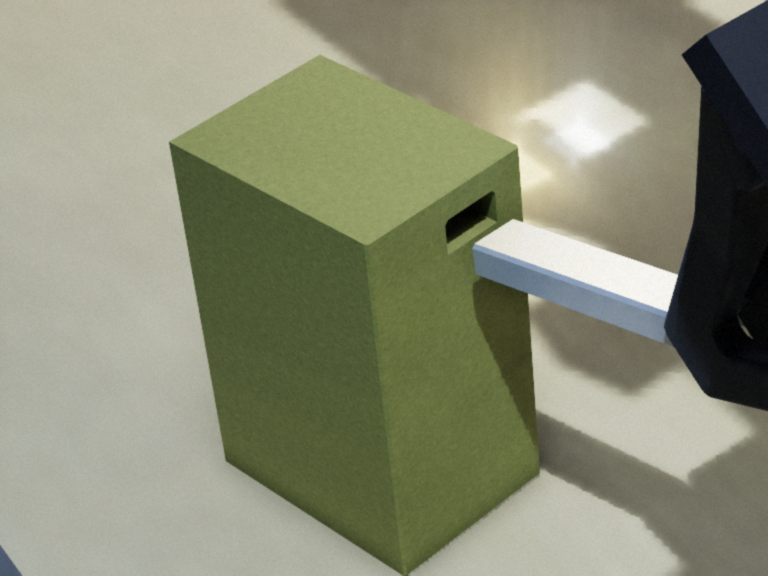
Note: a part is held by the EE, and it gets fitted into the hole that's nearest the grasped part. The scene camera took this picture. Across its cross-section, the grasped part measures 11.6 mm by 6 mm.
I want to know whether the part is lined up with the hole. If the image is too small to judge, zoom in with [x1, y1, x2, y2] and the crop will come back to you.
[350, 110, 690, 450]
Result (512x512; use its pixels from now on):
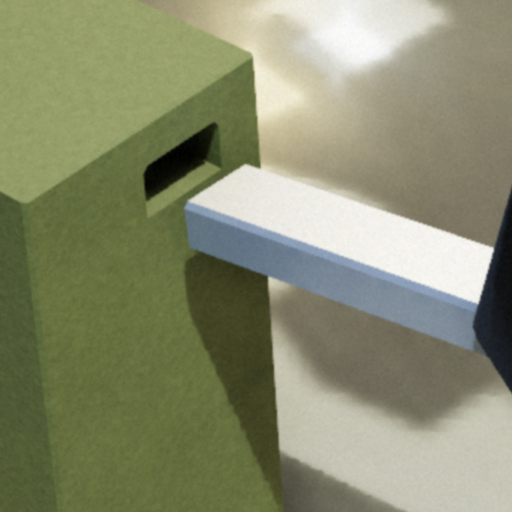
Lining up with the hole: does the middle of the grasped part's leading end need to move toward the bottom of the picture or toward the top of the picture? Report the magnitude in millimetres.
1.8 mm up
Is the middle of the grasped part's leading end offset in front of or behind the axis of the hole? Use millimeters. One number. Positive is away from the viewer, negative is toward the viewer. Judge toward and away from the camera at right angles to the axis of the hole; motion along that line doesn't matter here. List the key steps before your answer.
Leading end at [219, 204], hole at [182, 168]
Gap along the axis ≈ 5.6 mm
Pushed straight in, it lands at [185, 187]
Its miss has a component of 10.7 px away from the viewer
Scale that way ≈ 4.94 px/mm
Offset = 10.7 / 4.94 = 2.2 mm
=> +2.2
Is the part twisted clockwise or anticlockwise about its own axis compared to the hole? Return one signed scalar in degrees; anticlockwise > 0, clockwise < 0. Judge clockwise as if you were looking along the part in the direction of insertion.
-3
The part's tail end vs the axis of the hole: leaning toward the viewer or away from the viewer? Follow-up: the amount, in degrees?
4° toward
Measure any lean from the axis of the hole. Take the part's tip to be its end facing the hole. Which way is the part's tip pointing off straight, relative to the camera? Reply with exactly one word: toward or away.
away
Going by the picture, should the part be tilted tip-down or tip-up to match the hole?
tip-up
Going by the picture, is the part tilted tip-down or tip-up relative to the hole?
tip-down
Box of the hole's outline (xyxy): [142, 119, 221, 218]
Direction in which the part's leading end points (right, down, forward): [-0.70, -0.27, 0.66]
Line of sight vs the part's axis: 51°
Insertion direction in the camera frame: [-0.70, -0.38, 0.61]
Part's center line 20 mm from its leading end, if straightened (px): [346, 267]
